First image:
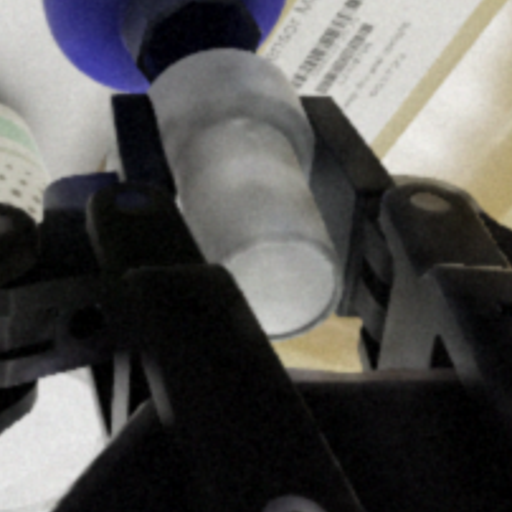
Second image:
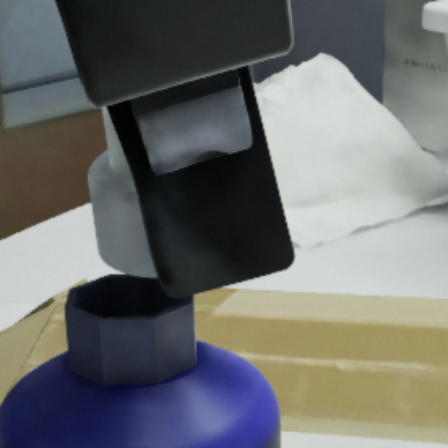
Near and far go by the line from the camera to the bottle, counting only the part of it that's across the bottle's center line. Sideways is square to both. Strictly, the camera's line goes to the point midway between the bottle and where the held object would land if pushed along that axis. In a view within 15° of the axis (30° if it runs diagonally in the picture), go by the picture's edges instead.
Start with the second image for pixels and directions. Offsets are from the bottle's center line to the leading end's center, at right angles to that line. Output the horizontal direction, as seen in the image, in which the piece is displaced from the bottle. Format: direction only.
right
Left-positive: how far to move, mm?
9 mm
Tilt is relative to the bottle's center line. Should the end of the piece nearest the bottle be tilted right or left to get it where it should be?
left
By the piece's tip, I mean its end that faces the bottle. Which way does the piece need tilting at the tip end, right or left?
Left
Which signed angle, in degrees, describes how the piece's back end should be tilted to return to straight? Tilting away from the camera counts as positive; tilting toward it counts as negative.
+8.0°
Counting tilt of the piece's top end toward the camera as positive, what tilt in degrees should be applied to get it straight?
-8.0°
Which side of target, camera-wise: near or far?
Far.
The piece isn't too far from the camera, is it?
Yes, it is.
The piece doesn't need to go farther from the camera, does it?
No, it doesn't.
